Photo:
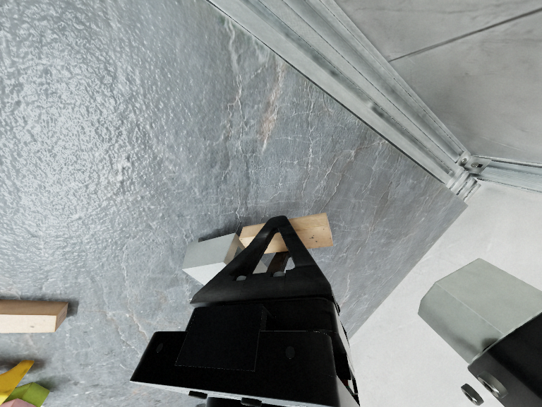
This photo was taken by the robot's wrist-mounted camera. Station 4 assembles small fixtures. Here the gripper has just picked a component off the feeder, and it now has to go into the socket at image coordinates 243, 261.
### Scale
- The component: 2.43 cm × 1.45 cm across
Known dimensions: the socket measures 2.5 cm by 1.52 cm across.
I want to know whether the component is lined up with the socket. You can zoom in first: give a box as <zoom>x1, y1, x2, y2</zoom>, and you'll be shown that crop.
<zoom>230, 180, 380, 330</zoom>
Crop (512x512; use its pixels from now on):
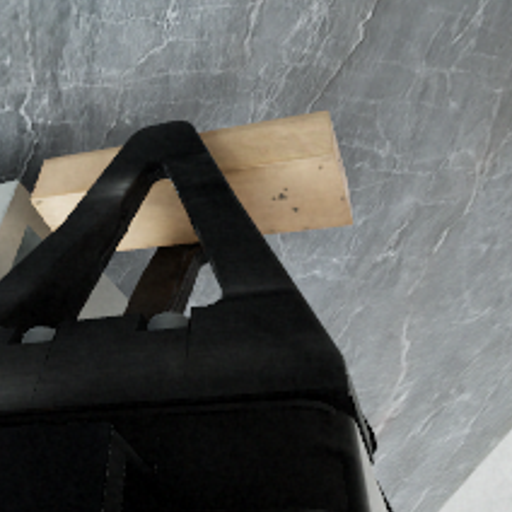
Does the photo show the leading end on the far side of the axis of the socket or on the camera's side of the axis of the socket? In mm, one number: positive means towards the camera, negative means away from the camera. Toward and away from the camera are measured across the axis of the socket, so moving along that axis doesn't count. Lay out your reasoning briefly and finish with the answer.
Leading end at (57, 208), socket at (46, 276)
Gap along the axis ≈ 3.0 mm
Pushed straight in, it lands at (48, 210)
Its miss has a component of 12.1 px away from the camera
Scale that way ≈ 2.32 px/mm
Offset = 12.1 / 2.32 = 5.2 mm
So: -5.2
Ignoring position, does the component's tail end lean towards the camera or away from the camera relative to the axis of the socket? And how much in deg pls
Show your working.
If it were straight, the component would be seen about 54° from end-on
It's seen about 60° from end-on
Its tail end leans 60 - 54 = 6° away from the camera, so its leading end points towards the camera
So: 6° away
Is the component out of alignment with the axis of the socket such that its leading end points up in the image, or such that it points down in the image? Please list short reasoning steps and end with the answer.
Leading end at (57, 208)
50 mm back along its center line: (235, 182)
If it were straight, that would be at (225, 169)
The difference has a component of 13.5 px down in the image
At about 4.23 px/mm, that's 13.5 / 4.23 = 3.2 mm
Its tail end leans asin(3.2 / 50) = 4° that way, so its leading end points up in the image
So: up
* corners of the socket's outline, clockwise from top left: (27, 224), (78, 276), (64, 328), (7, 276)
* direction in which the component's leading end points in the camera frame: [-0.92, 0.20, 0.34]
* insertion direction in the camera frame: [-0.86, 0.28, 0.43]
